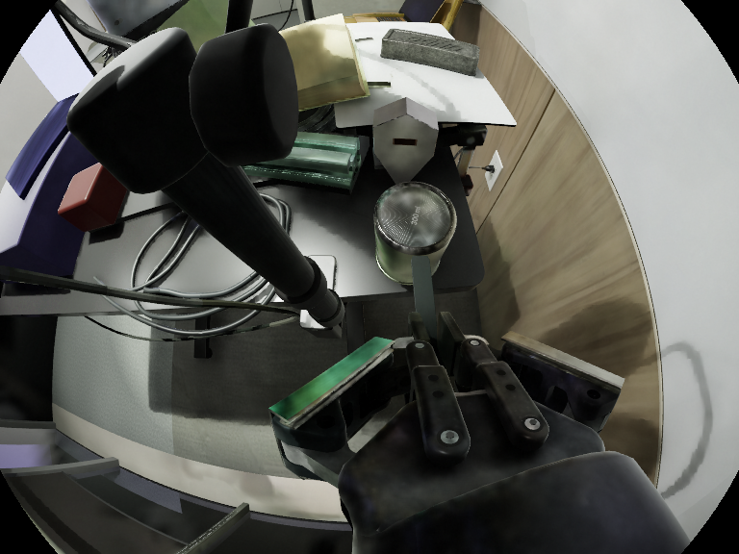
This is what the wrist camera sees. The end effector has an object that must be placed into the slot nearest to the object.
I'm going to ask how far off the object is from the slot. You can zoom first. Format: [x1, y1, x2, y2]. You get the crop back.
[290, 90, 530, 330]
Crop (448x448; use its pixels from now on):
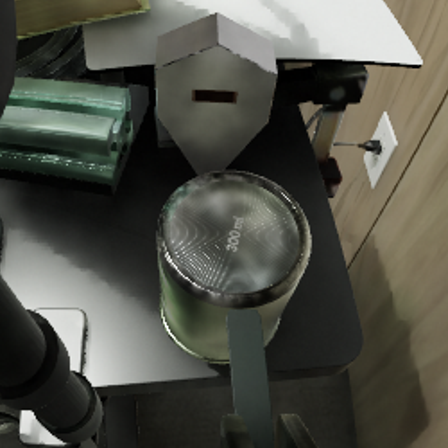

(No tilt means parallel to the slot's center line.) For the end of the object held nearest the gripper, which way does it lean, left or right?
right

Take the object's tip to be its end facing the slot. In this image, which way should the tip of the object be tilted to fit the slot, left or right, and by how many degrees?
Right, 5 degrees
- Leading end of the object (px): (242, 309)
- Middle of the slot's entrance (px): (214, 96)
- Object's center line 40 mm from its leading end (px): (252, 422)
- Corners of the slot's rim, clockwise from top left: (195, 90), (235, 92), (233, 102), (194, 100)
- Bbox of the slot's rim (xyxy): [194, 90, 235, 102]
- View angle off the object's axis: 68°
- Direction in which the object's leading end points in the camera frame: [-0.03, -0.95, 0.31]
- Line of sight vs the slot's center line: 43°
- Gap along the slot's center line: 106.7 mm
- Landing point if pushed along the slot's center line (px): (235, 96)
